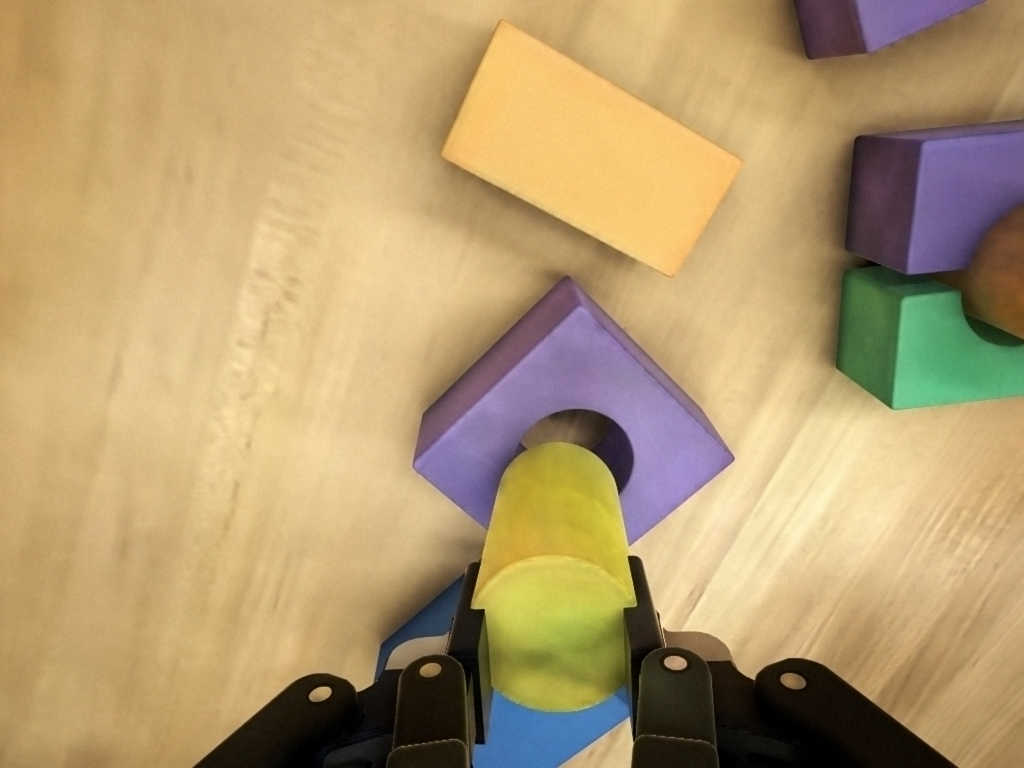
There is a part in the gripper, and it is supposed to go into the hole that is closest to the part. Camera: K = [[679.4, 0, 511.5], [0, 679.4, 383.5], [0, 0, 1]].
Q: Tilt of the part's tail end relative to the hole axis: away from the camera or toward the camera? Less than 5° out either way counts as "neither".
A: Toward
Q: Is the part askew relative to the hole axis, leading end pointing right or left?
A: Right
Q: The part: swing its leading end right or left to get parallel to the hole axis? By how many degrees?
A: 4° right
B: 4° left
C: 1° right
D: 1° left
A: B
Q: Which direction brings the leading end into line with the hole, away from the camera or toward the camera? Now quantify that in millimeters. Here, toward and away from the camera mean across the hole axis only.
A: Toward, 7.1 mm
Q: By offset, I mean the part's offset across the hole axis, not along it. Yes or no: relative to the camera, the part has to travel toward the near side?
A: Yes
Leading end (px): (557, 498)
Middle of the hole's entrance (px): (573, 463)
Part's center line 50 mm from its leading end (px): (555, 579)
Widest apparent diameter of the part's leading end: 120 px
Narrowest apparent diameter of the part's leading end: 110 px
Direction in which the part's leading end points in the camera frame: [0.07, -0.24, 0.97]
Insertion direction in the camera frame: [-0.03, -0.38, 0.93]
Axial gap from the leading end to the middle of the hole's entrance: 7.1 mm
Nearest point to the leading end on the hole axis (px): (576, 474)
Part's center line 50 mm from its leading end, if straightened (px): (575, 603)
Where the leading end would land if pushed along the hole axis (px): (555, 486)
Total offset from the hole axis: 10.2 mm
